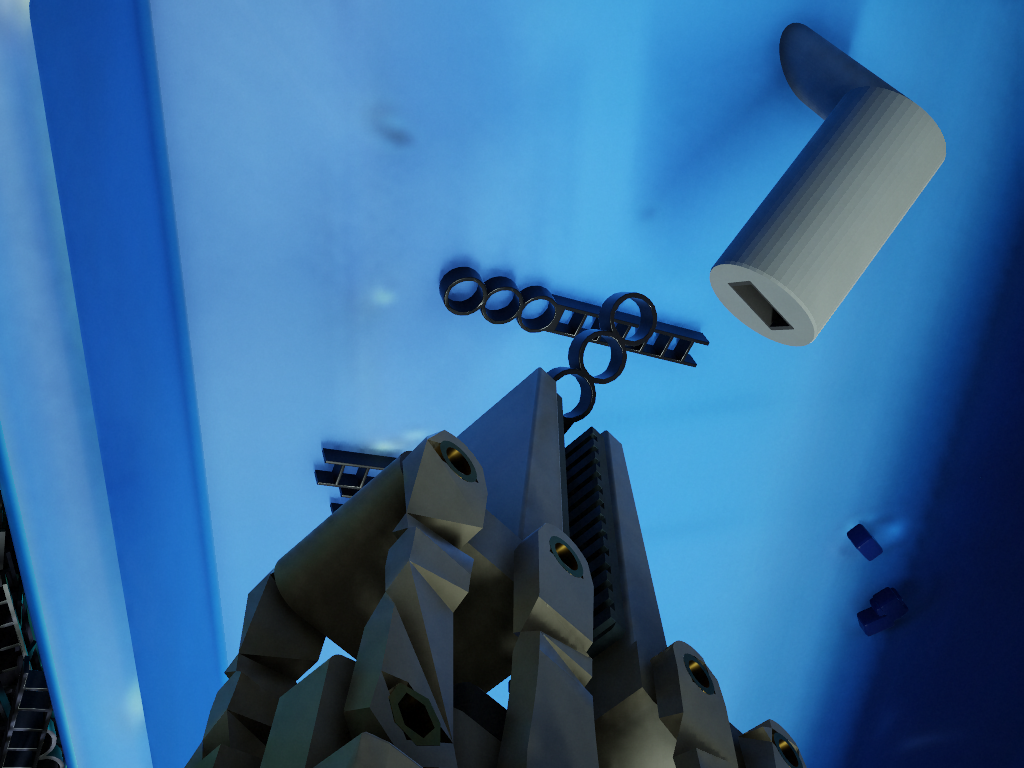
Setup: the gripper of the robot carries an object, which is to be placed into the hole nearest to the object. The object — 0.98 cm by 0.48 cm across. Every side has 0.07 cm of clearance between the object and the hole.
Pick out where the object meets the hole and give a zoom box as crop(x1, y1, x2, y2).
crop(490, 50, 840, 400)
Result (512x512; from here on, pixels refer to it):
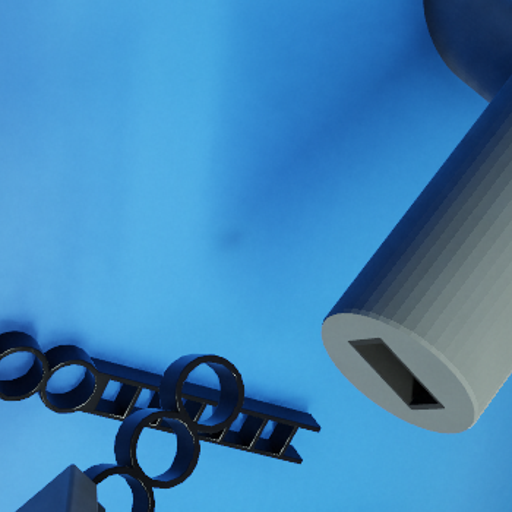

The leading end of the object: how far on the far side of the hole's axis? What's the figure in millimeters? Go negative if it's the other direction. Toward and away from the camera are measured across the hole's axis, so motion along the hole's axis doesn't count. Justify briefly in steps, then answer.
Leading end at (225, 363), hole at (396, 374)
Gap along the axis ≈ 11.4 mm
Pushed straight in, it lands at (277, 297)
Its miss has a component of 8.7 px away from the camera
Scale that way ≈ 3.3 px/mm
Offset = 8.7 / 3.3 = 2.6 mm
Final answer: 2.6

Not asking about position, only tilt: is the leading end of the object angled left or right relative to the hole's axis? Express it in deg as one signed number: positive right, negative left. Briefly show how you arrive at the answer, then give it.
Leading end at (225, 363)
20 mm back along its center line: (127, 484)
If it were straight, that would be at (131, 484)
The difference has a component of 3.6 px left
At about 8.12 px/mm, that's 3.6 / 8.12 = 0.4 mm
Its back end leans asin(0.4 / 20) = 1° that way, so its leading end points right
Final answer: 1

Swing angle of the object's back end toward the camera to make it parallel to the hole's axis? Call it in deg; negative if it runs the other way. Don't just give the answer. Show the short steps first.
If it were straight, the object would be seen about 69° from end-on
It's seen about 73° from end-on
Its back end leans 73 - 69 = 4° away from the camera, so its leading end points toward the camera
Final answer: 4
